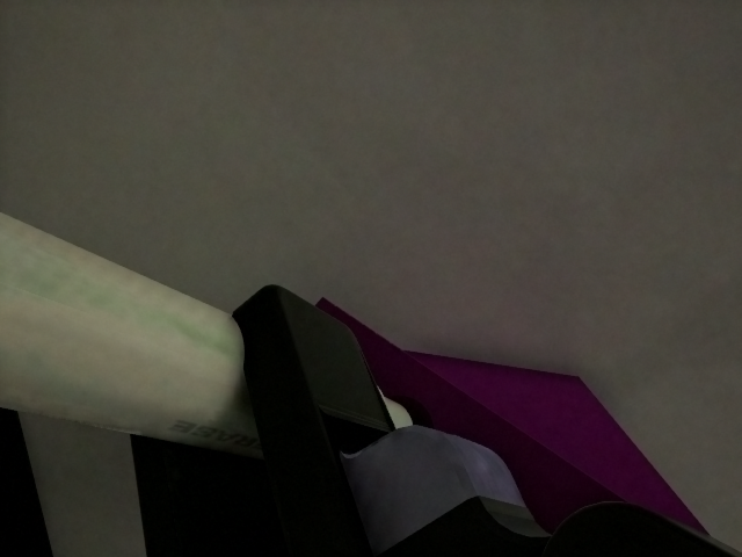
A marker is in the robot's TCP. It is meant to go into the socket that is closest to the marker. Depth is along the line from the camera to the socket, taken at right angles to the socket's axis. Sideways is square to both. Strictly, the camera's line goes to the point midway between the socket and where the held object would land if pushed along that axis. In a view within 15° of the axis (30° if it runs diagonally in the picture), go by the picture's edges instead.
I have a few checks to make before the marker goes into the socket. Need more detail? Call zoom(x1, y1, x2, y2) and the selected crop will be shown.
zoom(140, 130, 540, 530)
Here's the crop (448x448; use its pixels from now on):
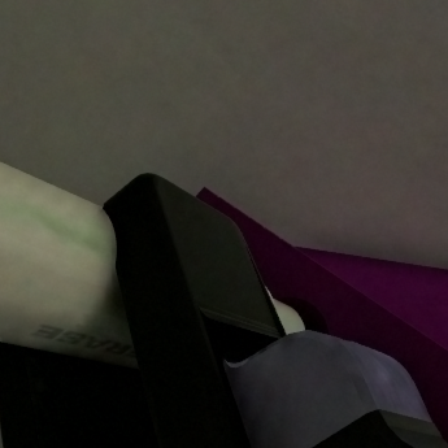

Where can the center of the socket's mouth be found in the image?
(279, 346)

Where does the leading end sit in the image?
(275, 341)

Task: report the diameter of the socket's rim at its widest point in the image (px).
108

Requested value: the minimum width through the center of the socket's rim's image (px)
90

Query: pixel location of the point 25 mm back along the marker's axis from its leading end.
(189, 313)

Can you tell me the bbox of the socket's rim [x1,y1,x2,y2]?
[232, 297, 329, 399]

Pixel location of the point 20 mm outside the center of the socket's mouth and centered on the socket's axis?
(227, 299)

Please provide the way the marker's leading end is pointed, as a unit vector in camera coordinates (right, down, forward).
[0.53, 0.37, 0.76]

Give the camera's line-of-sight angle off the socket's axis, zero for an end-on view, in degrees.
33

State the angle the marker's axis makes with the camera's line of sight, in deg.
32

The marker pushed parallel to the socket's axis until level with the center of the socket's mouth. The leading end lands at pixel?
(281, 346)

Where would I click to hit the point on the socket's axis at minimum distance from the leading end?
(274, 341)

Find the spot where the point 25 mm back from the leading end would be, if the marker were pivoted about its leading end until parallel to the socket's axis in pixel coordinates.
(206, 278)

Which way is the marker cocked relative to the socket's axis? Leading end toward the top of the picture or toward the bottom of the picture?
Up
